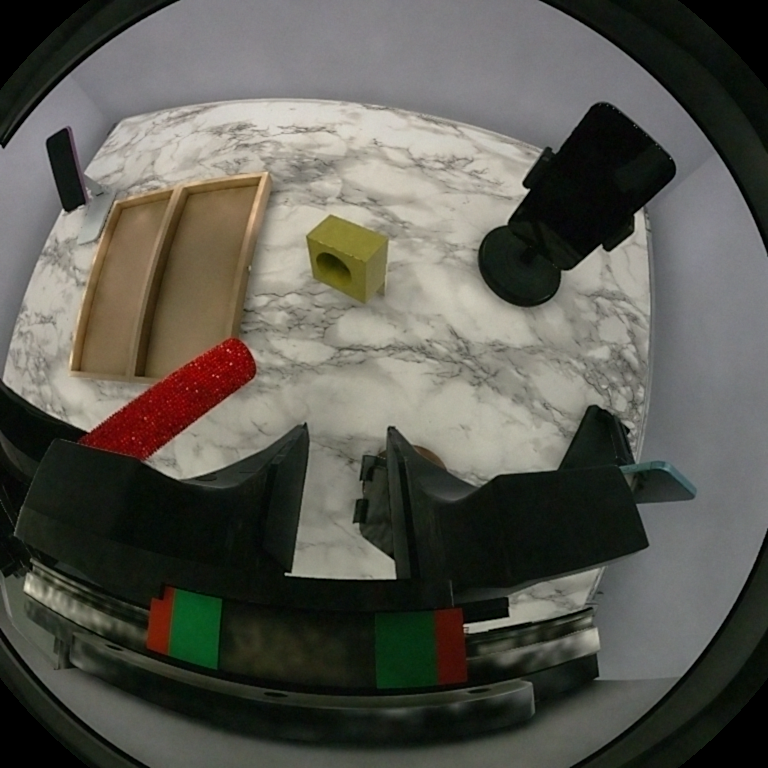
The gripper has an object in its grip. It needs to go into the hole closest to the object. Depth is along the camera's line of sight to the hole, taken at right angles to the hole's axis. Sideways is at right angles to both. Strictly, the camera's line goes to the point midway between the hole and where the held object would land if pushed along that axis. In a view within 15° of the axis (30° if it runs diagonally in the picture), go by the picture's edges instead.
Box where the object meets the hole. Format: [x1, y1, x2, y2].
[10, 200, 410, 600]
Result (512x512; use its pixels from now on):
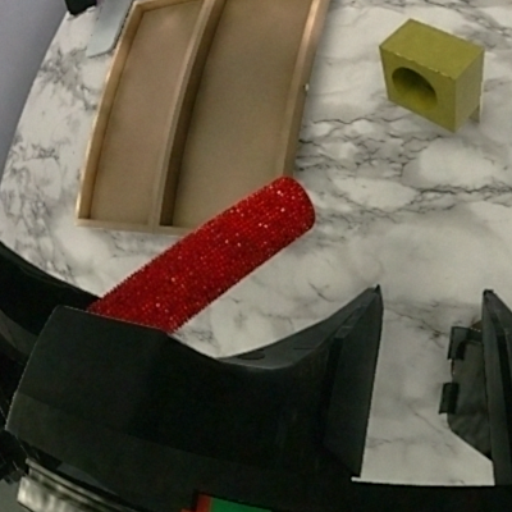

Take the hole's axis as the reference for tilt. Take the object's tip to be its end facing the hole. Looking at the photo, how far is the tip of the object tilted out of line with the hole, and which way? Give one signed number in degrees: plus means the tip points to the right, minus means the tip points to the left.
16°

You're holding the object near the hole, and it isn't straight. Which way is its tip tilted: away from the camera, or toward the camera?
away

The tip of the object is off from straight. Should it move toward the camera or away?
toward

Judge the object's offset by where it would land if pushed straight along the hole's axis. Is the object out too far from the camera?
Yes
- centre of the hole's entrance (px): [414, 89]
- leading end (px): [297, 201]
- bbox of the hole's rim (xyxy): [391, 66, 437, 110]
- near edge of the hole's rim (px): [425, 78]
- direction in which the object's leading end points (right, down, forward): [0.52, -0.52, 0.68]
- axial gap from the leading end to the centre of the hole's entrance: 112 mm
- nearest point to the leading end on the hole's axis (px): [310, 208]
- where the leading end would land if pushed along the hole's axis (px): [399, 86]
